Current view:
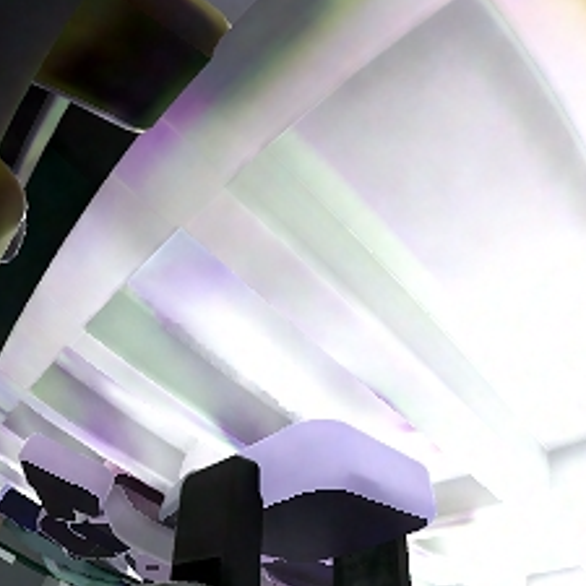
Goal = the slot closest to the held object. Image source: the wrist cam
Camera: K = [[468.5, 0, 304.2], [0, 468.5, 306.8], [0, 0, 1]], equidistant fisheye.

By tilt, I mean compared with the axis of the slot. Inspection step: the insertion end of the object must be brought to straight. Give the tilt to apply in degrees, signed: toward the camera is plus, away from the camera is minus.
2°

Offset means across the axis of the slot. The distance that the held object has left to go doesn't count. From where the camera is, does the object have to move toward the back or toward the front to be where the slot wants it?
back

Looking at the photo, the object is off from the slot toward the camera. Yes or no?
Yes

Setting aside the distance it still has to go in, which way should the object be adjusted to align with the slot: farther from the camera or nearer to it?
Farther

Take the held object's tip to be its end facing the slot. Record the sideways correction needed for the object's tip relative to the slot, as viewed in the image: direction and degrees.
Right, 16°
